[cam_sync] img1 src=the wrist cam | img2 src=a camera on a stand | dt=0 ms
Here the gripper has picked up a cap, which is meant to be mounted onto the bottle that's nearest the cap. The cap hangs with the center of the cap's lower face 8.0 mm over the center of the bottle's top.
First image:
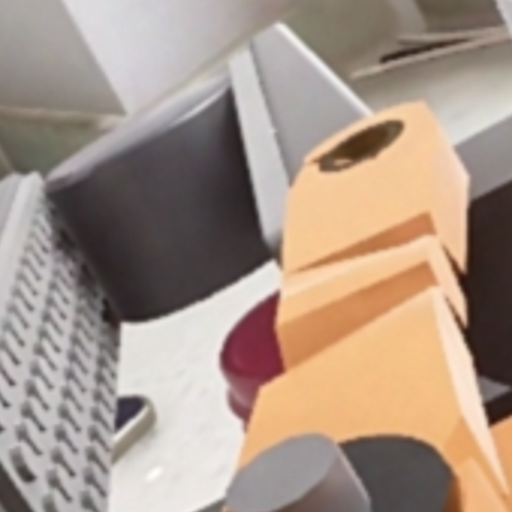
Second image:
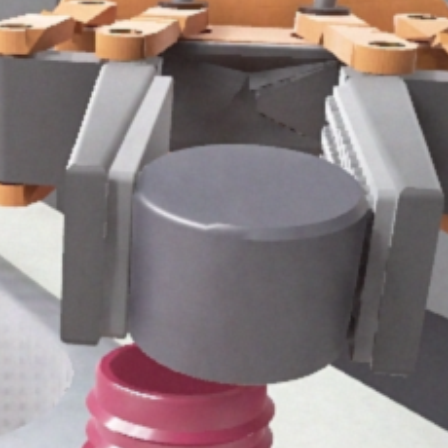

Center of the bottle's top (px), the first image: (303, 320)
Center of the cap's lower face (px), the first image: (216, 265)
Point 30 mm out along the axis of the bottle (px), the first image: (179, 93)
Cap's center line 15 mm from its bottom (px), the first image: (152, 153)
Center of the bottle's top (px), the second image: (181, 366)
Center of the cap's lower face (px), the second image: (234, 326)
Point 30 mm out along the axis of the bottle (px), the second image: (190, 132)
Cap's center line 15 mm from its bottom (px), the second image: (245, 211)
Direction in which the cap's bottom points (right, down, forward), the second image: [0.01, 0.87, 0.49]
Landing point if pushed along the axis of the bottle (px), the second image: (231, 388)
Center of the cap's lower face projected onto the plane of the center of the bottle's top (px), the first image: (247, 320)
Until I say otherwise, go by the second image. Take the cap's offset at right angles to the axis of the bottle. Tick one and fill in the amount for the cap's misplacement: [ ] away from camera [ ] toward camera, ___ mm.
Toward camera, 6 mm
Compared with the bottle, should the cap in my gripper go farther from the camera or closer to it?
It should go farther from the camera.
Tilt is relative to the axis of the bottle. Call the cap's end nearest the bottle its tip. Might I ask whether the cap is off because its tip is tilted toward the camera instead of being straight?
No
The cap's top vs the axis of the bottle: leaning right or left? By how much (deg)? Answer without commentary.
Right, 2°
